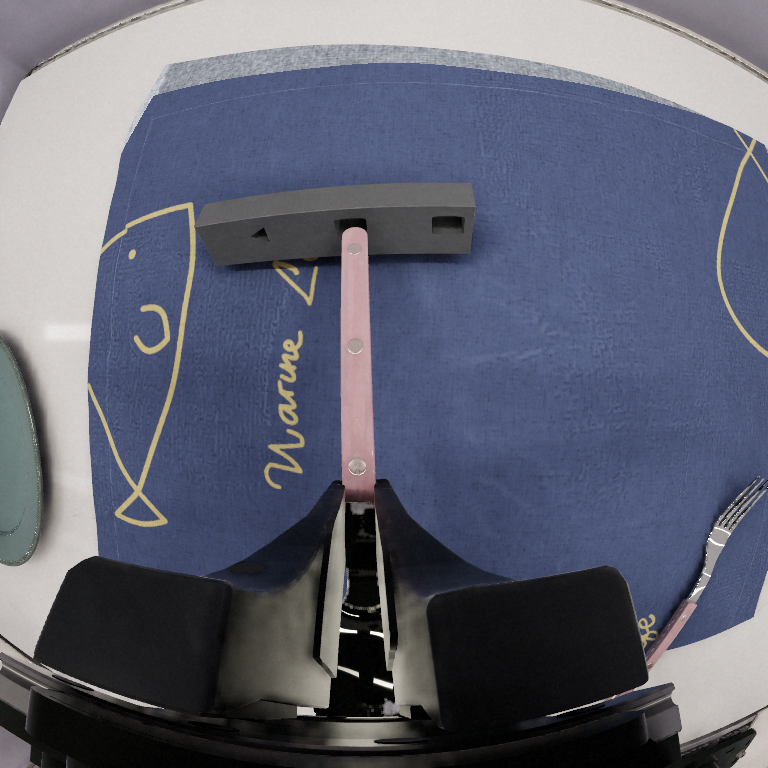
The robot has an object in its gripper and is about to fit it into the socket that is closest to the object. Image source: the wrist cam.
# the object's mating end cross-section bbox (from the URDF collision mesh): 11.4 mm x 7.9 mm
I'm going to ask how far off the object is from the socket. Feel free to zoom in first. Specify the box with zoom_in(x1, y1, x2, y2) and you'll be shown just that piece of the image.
zoom_in(290, 180, 410, 300)
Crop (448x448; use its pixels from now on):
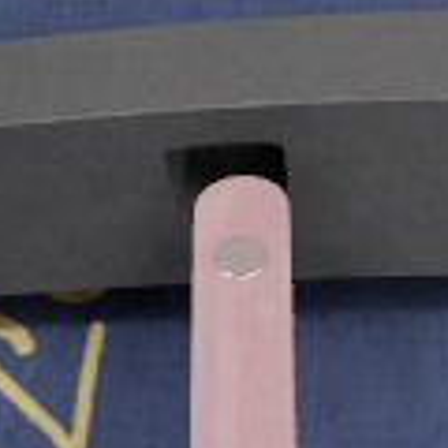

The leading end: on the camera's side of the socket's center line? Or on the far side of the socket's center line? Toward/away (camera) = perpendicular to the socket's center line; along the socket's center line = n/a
camera's side

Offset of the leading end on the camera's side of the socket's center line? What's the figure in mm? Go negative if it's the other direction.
6.4

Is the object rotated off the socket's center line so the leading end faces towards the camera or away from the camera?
towards

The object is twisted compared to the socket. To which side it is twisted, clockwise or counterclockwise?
Clockwise

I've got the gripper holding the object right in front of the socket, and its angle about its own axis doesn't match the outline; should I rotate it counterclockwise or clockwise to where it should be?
Rotate it 6° counterclockwise.

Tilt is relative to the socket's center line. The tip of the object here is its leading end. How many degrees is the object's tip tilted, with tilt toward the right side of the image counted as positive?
-6°

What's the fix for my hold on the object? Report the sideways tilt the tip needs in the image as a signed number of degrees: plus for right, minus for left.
6°
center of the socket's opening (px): x=228, y=178
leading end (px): x=242, y=192
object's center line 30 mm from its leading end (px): x=243, y=396
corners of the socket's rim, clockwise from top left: x=161, y=147, x=282, y=140, x=292, y=208, x=177, y=214
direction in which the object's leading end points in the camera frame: [-0.04, -0.95, 0.31]

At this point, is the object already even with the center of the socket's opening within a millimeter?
no
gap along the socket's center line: 9.4 mm
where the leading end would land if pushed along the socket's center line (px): x=249, y=143
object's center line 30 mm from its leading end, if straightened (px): x=219, y=375
